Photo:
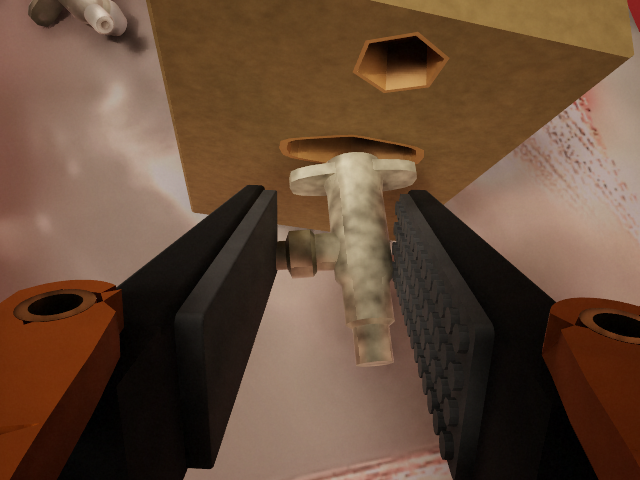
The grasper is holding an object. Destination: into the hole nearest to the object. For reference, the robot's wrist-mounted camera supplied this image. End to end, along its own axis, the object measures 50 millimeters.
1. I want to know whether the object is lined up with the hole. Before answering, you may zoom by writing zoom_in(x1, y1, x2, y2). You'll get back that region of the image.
zoom_in(180, 110, 520, 450)
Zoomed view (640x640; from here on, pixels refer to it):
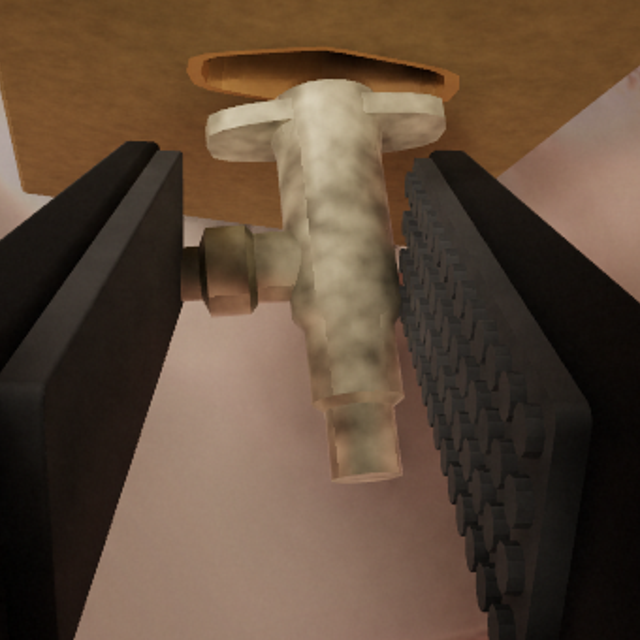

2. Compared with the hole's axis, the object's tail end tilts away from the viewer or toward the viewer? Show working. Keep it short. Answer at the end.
If it were straight, the object would be seen about 64° from end-on
It's seen about 60° from end-on
Its tail end leans 64 - 60 = 4° toward the viewer, so its leading end points away from the viewer
=> Toward

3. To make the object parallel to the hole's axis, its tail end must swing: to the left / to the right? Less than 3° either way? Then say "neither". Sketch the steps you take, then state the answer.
Leading end at (323, 109)
30 mm back along its center line: (348, 318)
If it were straight, that would be at (307, 323)
The difference has a component of 39.2 px to the right
At about 7.95 px/mm, that's 39.2 / 7.95 = 4.9 mm
Its tail end leans asin(4.9 / 30) = 9° that way, so its leading end points to the left
=> Left

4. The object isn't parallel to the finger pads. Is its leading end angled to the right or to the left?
Left

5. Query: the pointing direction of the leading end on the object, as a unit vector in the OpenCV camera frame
[-0.08, -0.92, 0.37]

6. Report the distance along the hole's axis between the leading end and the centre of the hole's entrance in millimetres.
4.2 mm

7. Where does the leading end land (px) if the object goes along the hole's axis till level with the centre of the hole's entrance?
(325, 81)
